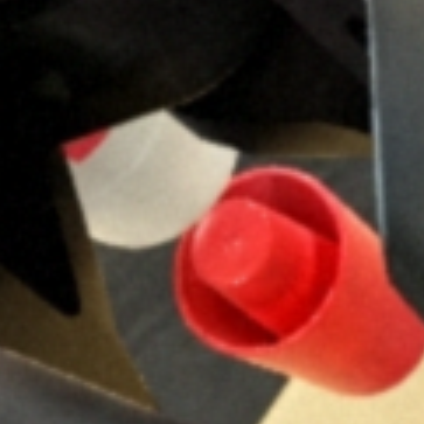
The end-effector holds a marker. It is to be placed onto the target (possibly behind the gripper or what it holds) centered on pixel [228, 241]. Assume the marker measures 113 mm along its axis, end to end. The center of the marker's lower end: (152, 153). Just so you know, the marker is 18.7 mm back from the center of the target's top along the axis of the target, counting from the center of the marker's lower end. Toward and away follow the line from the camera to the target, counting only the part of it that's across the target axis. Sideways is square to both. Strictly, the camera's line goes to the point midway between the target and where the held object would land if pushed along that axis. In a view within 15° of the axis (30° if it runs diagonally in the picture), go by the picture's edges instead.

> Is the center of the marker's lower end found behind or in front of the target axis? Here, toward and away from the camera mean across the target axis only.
In front
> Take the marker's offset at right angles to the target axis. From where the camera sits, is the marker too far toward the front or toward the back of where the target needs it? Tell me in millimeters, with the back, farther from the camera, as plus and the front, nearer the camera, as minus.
-1.7 mm
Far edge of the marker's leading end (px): (85, 111)
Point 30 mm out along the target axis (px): (50, 129)
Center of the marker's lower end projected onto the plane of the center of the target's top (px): (258, 222)
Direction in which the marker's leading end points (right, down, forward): [0.60, 0.37, 0.71]
